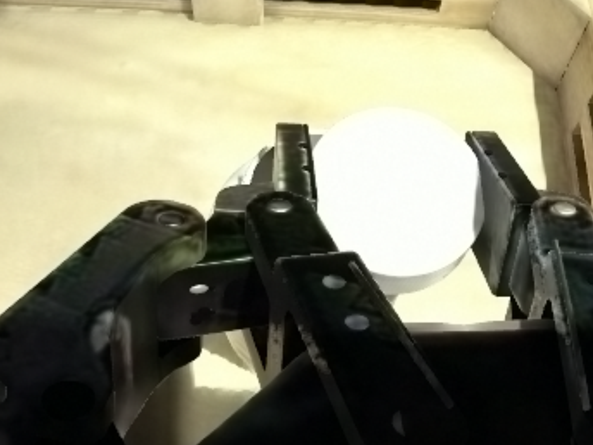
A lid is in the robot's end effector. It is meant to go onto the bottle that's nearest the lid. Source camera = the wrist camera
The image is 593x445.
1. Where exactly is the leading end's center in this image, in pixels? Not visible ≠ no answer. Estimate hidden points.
[388, 208]
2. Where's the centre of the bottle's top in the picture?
[316, 190]
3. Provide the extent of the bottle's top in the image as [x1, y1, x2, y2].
[242, 126, 390, 260]
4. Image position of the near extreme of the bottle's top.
[301, 259]
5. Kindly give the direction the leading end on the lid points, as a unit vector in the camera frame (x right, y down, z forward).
[0.00, 0.57, 0.82]
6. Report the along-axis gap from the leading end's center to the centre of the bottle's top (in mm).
6.8
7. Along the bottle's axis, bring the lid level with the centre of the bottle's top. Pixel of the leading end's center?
[384, 221]
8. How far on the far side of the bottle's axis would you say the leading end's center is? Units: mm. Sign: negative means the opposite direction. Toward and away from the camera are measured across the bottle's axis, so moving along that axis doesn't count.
-4.6
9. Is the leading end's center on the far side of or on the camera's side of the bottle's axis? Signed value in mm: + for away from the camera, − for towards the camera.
-4.6
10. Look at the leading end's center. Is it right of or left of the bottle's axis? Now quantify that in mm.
16.8 mm right
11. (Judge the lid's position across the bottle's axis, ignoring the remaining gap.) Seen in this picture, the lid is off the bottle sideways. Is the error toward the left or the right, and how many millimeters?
Toward the right, 16.8 mm
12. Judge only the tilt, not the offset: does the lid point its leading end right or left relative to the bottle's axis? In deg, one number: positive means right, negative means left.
-3.2
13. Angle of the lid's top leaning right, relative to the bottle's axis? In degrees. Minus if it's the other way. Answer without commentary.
3.2
